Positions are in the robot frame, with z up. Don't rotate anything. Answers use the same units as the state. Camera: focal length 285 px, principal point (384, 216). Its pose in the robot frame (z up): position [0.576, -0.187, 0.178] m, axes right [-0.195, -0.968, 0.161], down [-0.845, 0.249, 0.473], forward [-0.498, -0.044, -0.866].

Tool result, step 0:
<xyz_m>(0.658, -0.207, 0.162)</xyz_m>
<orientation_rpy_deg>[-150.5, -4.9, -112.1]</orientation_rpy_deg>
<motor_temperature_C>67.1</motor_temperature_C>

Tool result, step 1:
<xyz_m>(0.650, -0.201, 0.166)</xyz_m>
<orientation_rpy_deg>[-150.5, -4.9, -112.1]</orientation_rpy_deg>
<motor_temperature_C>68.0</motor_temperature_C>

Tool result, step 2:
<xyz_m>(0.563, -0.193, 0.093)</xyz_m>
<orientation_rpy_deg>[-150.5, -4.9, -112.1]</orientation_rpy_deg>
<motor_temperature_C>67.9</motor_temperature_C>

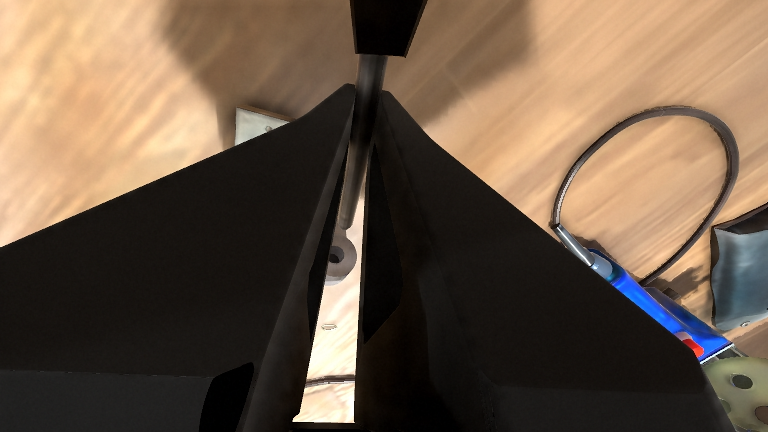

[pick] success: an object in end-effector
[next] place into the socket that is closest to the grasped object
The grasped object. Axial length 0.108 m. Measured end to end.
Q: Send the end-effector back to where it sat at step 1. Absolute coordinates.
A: (0.650, -0.201, 0.166)

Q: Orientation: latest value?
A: [-150.5, -4.9, -112.1]

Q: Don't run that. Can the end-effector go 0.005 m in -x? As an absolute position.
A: (0.558, -0.193, 0.093)
